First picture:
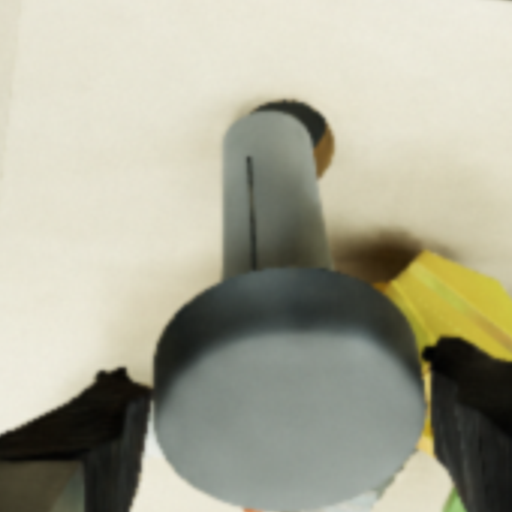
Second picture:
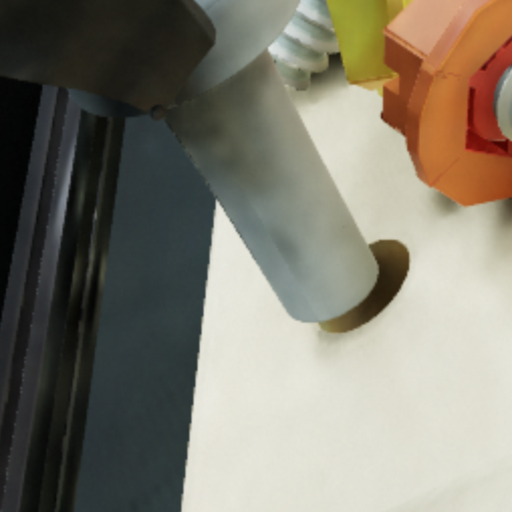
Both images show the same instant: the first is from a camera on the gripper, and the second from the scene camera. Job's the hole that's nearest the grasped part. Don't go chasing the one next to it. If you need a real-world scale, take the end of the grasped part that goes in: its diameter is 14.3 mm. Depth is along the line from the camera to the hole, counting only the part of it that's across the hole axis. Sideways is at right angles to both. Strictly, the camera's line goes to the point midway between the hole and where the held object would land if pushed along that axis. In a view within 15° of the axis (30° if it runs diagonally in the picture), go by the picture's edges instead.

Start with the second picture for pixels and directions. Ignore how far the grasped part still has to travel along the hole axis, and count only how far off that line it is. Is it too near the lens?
Yes
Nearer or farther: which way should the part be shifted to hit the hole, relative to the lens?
Farther
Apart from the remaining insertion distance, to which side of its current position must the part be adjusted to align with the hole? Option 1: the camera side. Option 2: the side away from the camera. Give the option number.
2
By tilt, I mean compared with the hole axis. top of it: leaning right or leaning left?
right
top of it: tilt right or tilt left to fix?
left
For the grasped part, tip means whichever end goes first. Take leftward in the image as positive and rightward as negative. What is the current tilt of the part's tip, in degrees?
12°
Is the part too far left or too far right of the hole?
left
